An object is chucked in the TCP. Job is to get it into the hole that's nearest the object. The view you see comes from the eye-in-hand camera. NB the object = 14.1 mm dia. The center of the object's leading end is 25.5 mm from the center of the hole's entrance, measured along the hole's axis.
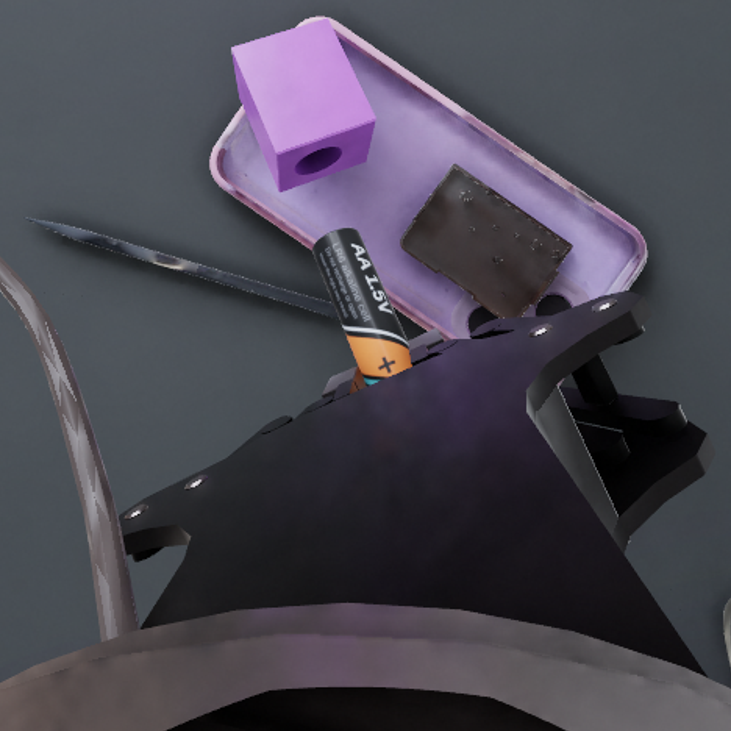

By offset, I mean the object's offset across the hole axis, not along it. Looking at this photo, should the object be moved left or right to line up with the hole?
It should be moved right.
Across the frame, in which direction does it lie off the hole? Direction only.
left
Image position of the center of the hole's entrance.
[318, 161]
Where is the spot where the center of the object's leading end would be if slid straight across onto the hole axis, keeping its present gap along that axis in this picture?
[352, 237]
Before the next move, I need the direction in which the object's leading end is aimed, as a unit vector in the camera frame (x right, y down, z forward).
[-0.37, -0.83, 0.42]
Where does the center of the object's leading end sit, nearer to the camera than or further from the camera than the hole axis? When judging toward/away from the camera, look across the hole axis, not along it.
Nearer
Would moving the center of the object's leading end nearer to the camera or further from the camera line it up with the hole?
Further
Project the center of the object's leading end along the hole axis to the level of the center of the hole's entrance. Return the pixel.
[300, 162]
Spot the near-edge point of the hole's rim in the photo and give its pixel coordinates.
[314, 151]
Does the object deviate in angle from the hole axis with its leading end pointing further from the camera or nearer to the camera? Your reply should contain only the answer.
Further
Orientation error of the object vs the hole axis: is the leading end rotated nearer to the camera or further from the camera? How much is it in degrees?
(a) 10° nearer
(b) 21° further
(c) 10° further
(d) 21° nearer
c
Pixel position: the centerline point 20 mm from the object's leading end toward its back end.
[361, 303]
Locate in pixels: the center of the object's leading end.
[335, 240]
